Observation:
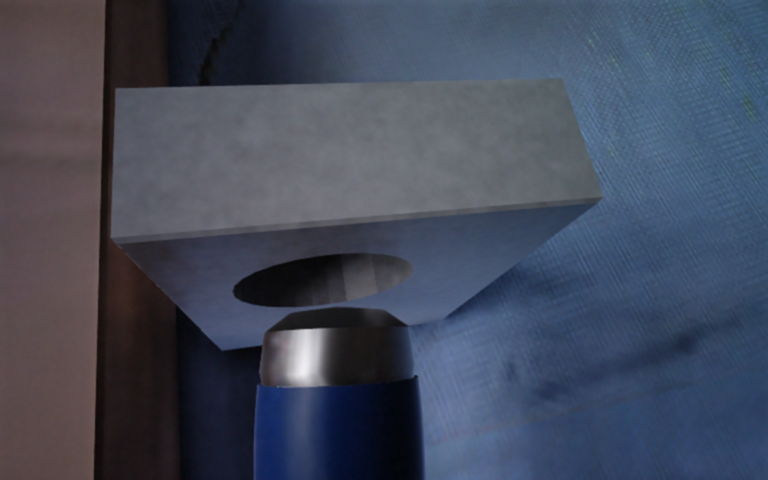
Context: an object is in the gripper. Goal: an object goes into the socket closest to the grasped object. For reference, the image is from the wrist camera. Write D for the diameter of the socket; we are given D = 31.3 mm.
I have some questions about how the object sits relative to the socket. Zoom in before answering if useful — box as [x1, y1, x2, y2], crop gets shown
[170, 120, 530, 480]
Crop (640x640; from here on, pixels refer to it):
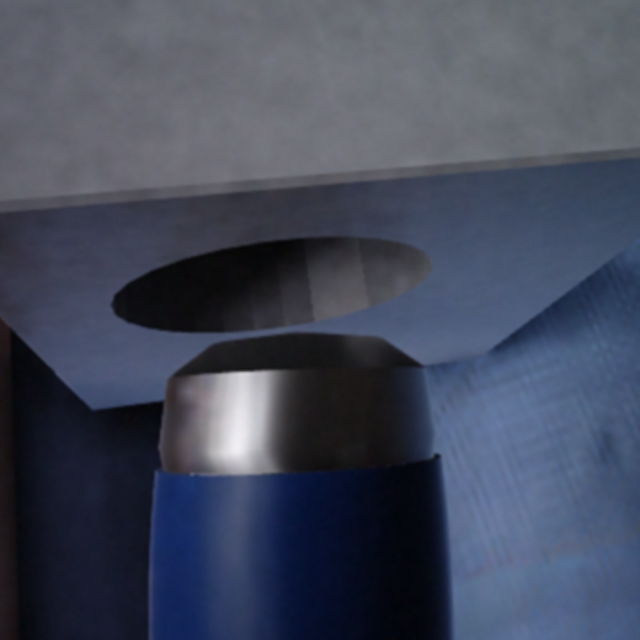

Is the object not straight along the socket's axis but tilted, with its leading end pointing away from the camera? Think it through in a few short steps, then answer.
If it were straight, the object would be seen about 77° from end-on
It's seen about 86° from end-on
Its tail end leans 86 - 77 = 9° away from the camera, so its leading end points toward the camera
So: no

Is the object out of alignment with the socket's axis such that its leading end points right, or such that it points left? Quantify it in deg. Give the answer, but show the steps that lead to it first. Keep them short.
Leading end at [298, 331]
20 mm back along its center line: [302, 552]
If it were straight, that would be at [327, 552]
The difference has a component of 24.3 px left
At about 11.26 px/mm, that's 24.3 / 11.26 = 2.2 mm
Its tail end leans asin(2.2 / 20) = 6° that way, so its leading end points right
So: right, 6°

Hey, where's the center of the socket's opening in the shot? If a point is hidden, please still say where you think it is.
[276, 291]

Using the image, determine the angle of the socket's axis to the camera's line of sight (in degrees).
75°

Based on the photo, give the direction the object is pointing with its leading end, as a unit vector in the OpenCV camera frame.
[-0.04, -0.98, 0.21]

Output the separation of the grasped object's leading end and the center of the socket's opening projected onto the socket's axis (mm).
4.6 mm

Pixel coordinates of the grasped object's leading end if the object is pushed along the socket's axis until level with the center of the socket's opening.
[292, 285]

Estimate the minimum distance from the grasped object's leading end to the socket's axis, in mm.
2.2 mm
